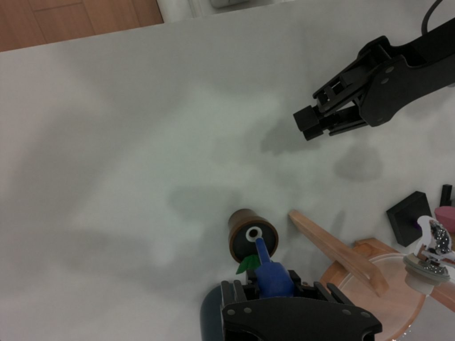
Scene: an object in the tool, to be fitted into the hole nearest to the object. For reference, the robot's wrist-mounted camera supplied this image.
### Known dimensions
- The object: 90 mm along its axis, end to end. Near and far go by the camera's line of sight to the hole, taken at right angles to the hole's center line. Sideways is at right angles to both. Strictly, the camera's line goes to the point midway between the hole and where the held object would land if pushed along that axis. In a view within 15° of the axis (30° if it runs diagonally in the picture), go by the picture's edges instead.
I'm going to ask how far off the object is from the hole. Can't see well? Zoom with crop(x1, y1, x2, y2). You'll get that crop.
crop(200, 200, 300, 300)
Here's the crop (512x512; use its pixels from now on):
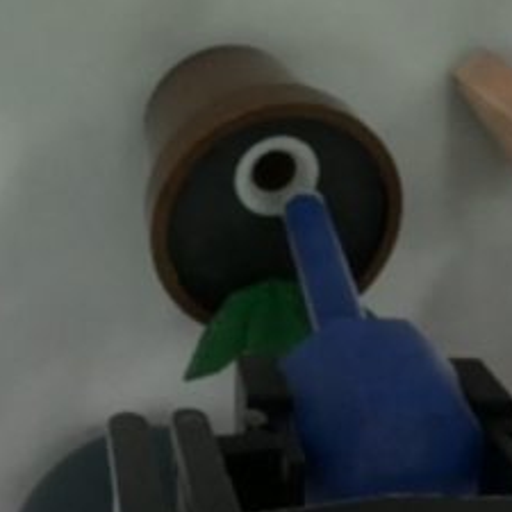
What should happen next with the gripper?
Swing the object's rear end 8° to the right and 5° away from the viewer, pivoting on its leading end. Shift the object 2.2 mm to the left and 5.9 mm toward the viewer. Then guide it straight in.
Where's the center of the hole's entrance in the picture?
x=277, y=176
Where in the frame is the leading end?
x=299, y=196
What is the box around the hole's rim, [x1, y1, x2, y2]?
[248, 149, 305, 202]
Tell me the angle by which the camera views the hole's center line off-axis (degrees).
35°
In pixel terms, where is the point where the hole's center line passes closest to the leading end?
x=281, y=184
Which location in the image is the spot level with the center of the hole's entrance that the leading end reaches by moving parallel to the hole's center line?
x=294, y=188
